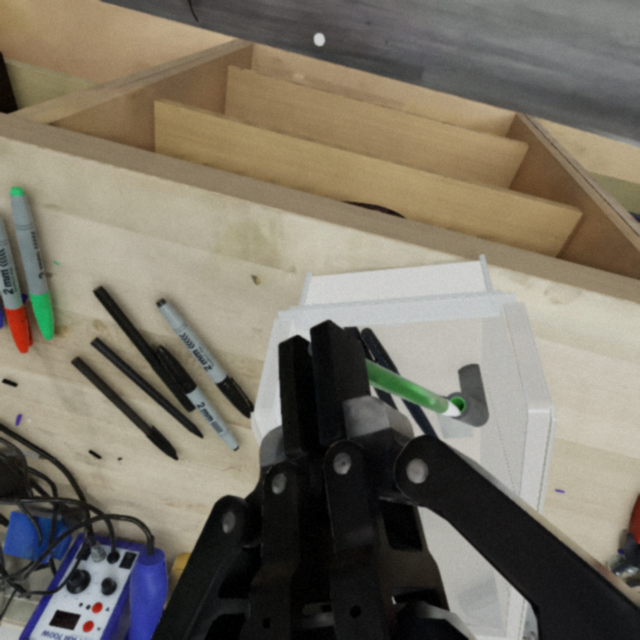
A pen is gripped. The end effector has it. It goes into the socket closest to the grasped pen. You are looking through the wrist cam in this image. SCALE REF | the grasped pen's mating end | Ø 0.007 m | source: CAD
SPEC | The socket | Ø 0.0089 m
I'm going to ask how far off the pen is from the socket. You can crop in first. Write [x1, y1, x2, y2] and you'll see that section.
[410, 370, 510, 470]
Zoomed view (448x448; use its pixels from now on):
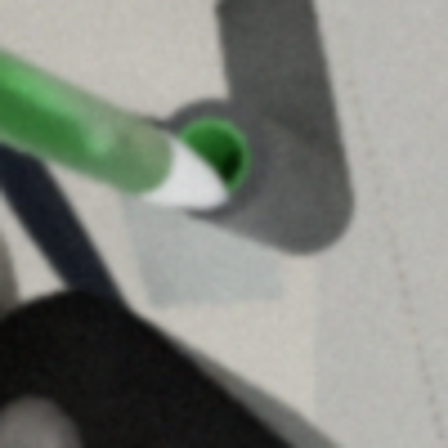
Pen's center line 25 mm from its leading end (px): (156, 167)
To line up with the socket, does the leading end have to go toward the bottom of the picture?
No
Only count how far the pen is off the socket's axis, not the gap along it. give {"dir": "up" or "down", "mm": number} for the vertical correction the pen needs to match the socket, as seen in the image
{"dir": "up", "mm": 4.0}
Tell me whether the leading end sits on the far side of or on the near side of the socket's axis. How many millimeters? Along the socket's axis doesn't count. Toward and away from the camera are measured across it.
9.6 mm to the near side
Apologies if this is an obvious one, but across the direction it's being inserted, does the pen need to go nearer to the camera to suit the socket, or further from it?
further
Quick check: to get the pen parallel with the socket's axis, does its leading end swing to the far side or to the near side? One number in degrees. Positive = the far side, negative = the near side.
-1
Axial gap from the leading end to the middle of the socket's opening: 16.6 mm
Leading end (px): (221, 196)
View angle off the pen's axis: 18°
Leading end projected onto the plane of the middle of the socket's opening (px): (263, 214)
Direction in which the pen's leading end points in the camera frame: [0.55, 0.30, 0.78]
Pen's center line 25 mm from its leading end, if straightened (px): (151, 166)
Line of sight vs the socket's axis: 20°
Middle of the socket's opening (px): (210, 158)
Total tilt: 1°
